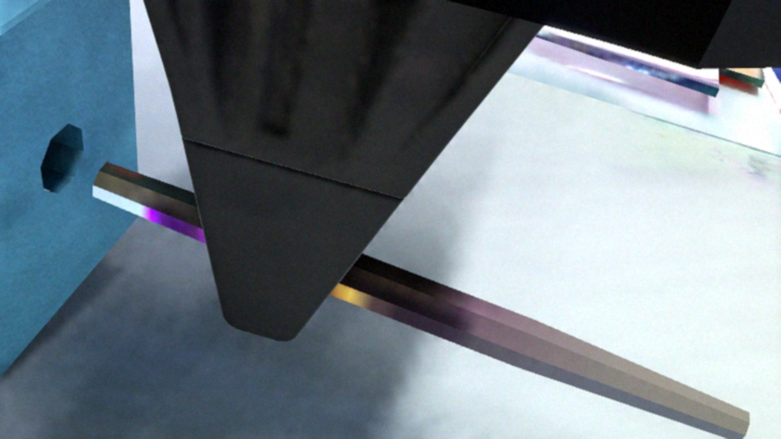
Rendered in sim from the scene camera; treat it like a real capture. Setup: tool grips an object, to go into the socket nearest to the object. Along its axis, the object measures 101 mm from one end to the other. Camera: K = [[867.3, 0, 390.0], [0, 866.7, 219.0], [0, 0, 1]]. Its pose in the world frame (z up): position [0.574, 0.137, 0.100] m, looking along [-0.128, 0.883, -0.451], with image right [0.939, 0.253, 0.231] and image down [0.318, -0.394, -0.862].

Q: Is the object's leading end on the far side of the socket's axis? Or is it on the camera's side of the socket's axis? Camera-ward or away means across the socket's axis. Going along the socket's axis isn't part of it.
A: far side
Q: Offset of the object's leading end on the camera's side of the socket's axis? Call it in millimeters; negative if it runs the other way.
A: -1.5
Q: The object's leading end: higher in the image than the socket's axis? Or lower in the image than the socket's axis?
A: lower
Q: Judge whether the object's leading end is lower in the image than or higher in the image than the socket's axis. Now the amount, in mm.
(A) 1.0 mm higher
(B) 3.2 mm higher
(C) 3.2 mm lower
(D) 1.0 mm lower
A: D
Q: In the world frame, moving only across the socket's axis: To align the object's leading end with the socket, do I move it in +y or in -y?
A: -y
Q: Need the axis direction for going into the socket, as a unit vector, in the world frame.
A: [-1.00, 0.00, 0.00]
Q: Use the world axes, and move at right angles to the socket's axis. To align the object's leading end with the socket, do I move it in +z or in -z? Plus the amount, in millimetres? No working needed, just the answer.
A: +z, 1.6 mm
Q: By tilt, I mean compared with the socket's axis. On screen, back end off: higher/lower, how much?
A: Lower, 2.0°
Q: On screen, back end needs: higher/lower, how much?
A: Higher, 2.0°
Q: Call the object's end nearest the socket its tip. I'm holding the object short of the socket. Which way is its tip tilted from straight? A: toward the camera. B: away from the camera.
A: A
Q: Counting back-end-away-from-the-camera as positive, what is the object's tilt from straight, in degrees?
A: 5.3 degrees
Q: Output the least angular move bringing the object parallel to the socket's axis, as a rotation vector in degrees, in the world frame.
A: [0, -4, -4]
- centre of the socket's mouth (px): [63, 159]
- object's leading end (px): [102, 179]
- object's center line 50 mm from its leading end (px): [412, 299]
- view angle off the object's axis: 69.9°
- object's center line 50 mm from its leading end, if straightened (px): [415, 288]
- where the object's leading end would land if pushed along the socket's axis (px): [65, 166]
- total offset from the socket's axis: 1.8 mm
